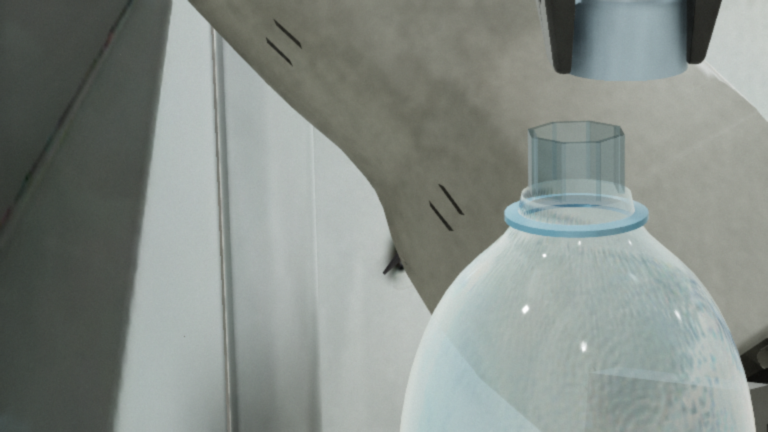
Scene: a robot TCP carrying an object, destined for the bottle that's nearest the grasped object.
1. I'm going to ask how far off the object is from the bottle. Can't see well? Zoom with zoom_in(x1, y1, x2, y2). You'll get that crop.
zoom_in(448, 0, 768, 320)
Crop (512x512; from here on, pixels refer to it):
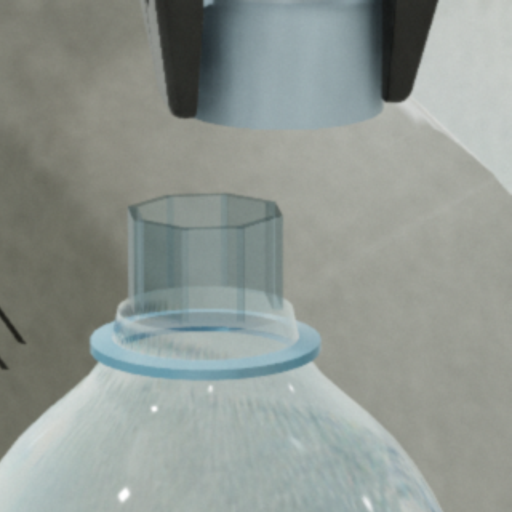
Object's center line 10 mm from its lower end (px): (282, 37)
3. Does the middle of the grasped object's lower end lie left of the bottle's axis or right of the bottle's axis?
Right
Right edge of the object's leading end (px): (383, 107)
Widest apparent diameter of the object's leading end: 202 px
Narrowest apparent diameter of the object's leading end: 45 px
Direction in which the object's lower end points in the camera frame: [0.01, 0.96, 0.28]
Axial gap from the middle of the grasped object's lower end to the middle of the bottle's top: 15.2 mm
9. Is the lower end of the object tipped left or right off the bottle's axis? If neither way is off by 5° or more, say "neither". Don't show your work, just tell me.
neither
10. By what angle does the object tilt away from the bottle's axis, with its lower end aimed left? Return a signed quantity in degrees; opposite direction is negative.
0
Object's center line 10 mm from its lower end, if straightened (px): (281, 37)
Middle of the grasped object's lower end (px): (281, 106)
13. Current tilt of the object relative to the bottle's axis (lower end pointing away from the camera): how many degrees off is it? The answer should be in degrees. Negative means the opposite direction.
+1
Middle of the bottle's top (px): (204, 210)
